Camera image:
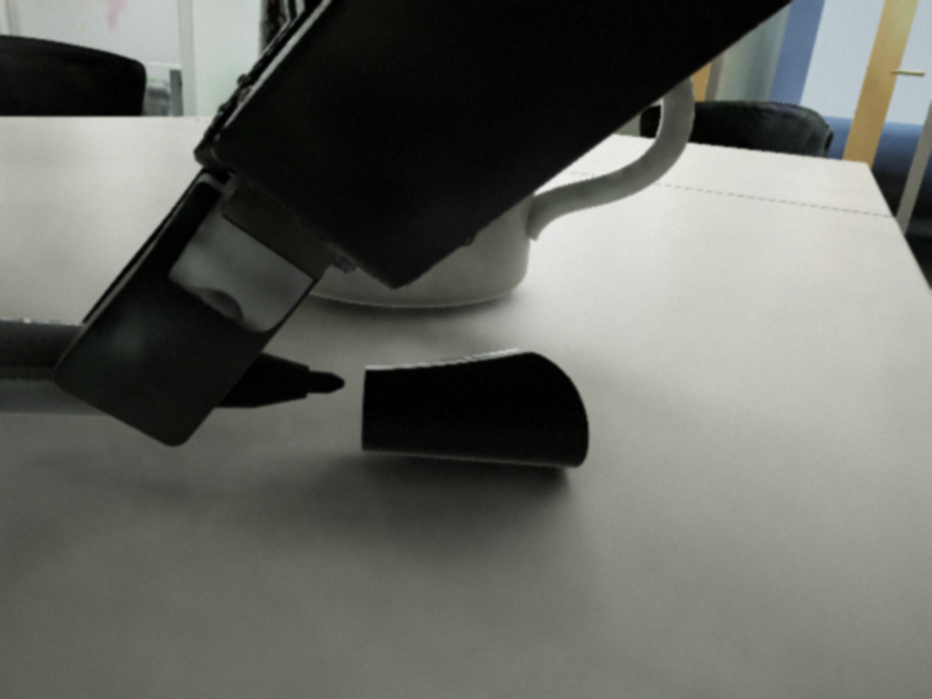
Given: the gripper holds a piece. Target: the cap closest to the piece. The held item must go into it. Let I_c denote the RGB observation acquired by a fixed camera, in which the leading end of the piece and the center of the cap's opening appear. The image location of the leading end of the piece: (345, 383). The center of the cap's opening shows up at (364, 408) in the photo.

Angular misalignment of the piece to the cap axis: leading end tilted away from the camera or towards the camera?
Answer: Away

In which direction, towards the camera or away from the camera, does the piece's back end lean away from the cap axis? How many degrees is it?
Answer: 13 deg towards

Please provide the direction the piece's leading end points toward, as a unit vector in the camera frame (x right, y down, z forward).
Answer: [0.95, 0.07, 0.31]

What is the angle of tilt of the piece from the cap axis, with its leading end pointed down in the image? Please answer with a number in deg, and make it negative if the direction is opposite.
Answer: 1

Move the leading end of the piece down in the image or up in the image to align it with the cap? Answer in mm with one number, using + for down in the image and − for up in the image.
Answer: 4.5

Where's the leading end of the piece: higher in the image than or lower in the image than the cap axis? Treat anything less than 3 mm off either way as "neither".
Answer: Higher

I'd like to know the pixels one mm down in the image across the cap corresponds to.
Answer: 5.5

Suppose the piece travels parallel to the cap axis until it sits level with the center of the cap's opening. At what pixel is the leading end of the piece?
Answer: (366, 384)

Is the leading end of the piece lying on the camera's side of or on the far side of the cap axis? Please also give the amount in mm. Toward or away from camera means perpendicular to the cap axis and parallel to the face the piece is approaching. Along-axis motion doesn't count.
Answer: Hard to tell from this view: somewhere between 7.0 mm to the camera's side and 14.0 mm to the far side. I'd look again from closer, or from another side.

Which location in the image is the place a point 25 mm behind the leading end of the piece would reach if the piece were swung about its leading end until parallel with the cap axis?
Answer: (204, 378)

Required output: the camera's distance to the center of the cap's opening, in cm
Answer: 12.9 cm
